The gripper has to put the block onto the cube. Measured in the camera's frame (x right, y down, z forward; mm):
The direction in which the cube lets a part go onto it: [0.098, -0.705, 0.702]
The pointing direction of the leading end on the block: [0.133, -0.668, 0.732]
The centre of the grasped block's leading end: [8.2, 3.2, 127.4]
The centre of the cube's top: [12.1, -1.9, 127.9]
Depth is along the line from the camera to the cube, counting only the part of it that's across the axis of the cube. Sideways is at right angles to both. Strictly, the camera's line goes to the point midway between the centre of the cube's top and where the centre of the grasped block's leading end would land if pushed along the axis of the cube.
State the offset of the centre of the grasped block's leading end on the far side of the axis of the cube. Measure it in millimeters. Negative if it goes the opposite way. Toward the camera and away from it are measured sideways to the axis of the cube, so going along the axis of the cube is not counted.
3
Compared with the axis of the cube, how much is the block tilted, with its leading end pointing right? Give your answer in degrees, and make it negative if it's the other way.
2.0
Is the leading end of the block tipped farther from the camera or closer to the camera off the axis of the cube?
Farther
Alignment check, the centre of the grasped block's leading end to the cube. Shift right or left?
Right
